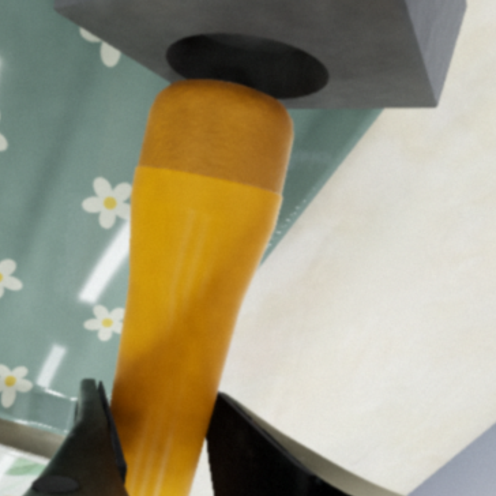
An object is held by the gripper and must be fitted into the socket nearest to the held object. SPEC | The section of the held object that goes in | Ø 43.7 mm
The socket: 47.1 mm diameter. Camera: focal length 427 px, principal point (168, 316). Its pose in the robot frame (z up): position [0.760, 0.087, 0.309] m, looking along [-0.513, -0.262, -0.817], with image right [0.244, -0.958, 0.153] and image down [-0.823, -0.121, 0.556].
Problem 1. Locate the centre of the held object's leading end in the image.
(228, 91)
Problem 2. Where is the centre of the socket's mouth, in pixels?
(245, 71)
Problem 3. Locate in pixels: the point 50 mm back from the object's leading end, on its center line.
(192, 258)
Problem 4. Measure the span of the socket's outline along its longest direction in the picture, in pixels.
165 px
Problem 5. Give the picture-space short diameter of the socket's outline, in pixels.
61 px
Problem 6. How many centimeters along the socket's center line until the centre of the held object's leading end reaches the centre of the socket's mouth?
0.60 cm
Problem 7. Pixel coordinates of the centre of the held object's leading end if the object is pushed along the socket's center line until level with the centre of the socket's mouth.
(232, 69)
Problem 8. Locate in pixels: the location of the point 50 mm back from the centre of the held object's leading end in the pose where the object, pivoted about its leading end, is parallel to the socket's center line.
(195, 259)
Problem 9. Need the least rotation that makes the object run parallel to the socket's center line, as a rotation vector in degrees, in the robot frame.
[0, 2, 1]
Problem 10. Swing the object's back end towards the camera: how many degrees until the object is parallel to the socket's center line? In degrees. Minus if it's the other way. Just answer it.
1
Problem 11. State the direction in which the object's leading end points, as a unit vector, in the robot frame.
[0.95, -0.01, -0.30]
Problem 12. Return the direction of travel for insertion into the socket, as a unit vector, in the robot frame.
[0.94, 0.00, -0.33]
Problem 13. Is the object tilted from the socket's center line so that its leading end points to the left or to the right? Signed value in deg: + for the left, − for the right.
-1
